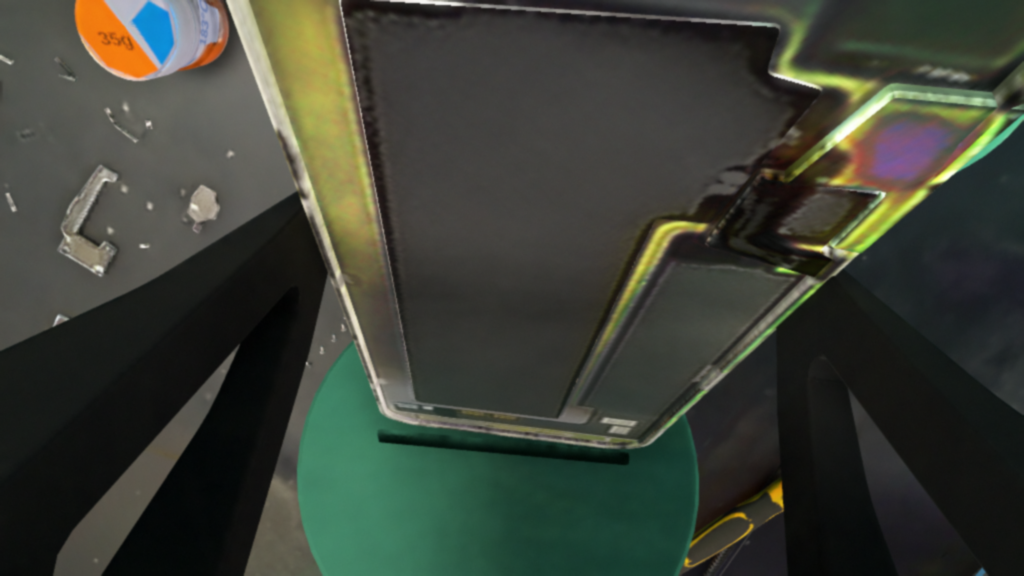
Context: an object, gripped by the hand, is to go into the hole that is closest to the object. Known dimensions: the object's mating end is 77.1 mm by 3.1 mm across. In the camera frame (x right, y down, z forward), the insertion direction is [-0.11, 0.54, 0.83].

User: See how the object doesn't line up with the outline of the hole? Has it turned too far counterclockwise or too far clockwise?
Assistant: clockwise
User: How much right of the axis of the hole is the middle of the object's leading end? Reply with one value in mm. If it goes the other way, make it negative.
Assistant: 0
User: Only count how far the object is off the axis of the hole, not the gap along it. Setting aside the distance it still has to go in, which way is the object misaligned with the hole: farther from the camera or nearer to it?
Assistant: Farther
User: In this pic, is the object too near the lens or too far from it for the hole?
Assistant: Too far
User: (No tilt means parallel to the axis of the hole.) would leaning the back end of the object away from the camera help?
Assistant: yes
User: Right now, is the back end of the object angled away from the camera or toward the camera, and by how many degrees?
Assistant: Toward the camera, 6 degrees
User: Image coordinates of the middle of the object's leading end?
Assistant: (510, 432)
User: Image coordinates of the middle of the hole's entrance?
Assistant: (504, 447)
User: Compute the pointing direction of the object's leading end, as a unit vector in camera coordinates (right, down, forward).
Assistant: [-0.09, 0.46, 0.88]
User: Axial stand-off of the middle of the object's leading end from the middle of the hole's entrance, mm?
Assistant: 11 mm
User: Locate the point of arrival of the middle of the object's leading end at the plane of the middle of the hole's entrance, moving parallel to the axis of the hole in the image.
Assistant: (506, 445)
